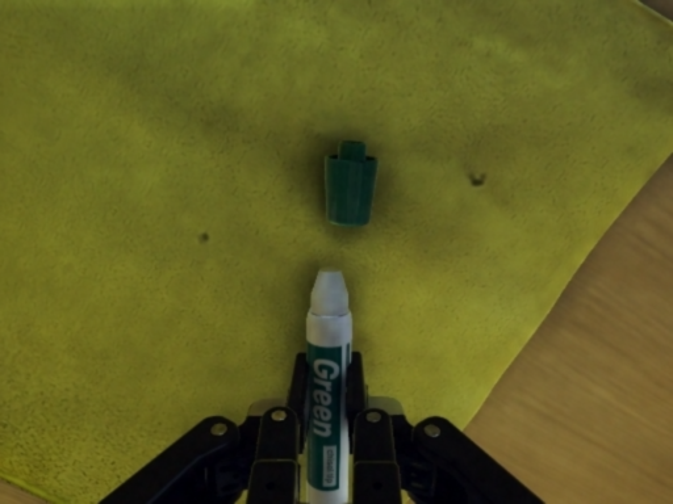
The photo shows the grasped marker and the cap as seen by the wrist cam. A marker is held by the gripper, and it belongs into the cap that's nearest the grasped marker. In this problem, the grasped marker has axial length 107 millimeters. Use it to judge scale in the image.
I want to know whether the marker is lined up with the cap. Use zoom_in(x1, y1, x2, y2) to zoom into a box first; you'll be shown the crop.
zoom_in(190, 170, 400, 380)
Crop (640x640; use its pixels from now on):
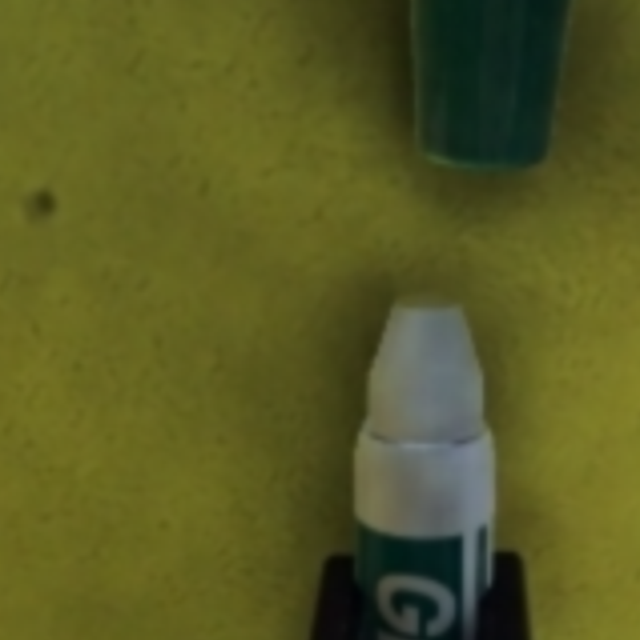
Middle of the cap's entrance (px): (483, 152)
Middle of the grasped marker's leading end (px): (427, 301)
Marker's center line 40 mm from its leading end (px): (423, 596)
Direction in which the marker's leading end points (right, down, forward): [0.02, -0.98, -0.21]
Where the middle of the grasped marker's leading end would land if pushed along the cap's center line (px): (433, 149)
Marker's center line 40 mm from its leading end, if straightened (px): (415, 579)
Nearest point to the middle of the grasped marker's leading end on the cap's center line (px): (475, 304)
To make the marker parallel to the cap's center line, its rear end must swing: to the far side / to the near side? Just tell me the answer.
Far side
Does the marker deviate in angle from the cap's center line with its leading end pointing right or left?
Left
